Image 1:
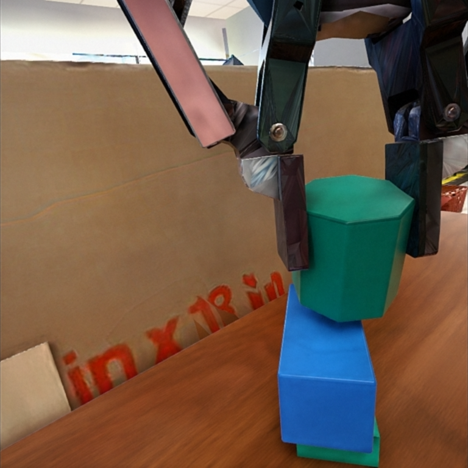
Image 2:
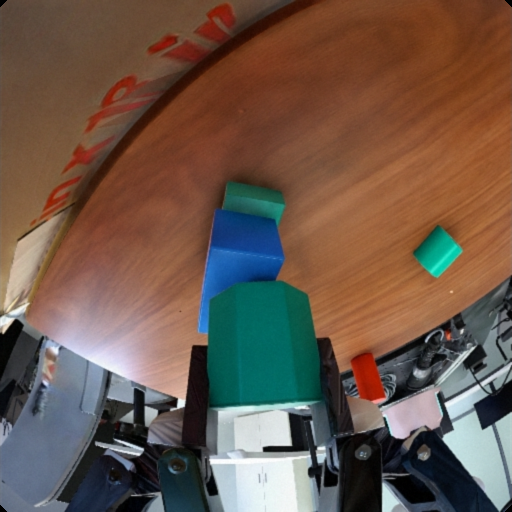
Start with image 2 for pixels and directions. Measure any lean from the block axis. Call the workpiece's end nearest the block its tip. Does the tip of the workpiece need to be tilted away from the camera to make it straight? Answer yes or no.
yes
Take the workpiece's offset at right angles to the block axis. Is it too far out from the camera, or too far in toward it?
Too far in toward the camera, 8.6 mm.
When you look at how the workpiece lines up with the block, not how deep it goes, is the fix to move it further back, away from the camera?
Yes
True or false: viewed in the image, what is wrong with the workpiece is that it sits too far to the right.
True
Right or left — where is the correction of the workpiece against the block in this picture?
Left
